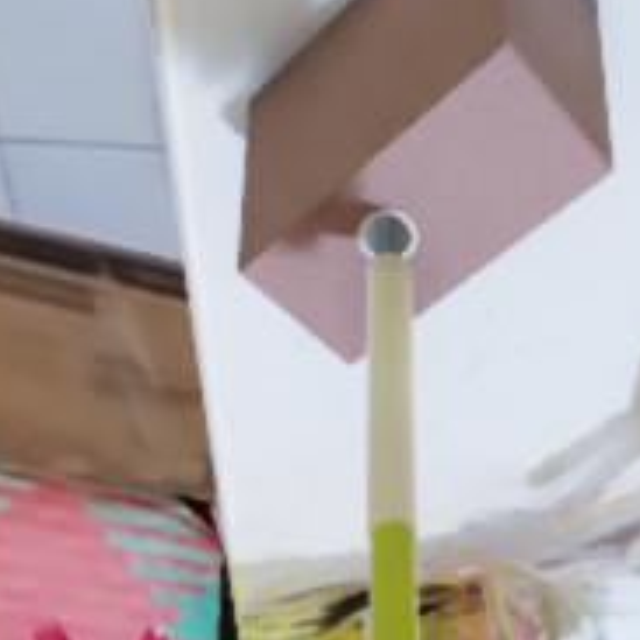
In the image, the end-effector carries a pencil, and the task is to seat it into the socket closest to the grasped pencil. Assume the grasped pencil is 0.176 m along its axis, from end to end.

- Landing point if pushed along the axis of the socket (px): (389, 220)
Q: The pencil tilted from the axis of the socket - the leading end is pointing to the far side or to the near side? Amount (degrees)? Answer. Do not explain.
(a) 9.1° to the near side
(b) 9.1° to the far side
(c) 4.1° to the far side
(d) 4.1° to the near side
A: c
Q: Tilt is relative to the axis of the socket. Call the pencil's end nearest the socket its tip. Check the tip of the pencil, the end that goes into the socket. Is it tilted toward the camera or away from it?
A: Away from it
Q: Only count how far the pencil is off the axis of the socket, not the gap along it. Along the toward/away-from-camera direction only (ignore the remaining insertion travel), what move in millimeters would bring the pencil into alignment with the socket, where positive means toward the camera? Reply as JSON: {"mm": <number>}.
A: {"mm": -3.3}
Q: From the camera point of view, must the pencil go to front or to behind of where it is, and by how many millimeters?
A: To behind, 3.3 mm
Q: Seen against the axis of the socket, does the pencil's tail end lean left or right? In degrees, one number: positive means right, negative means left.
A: 0.6
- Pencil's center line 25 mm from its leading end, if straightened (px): (388, 374)
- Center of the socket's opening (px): (387, 236)
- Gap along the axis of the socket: 11.4 mm
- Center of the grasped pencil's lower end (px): (389, 266)
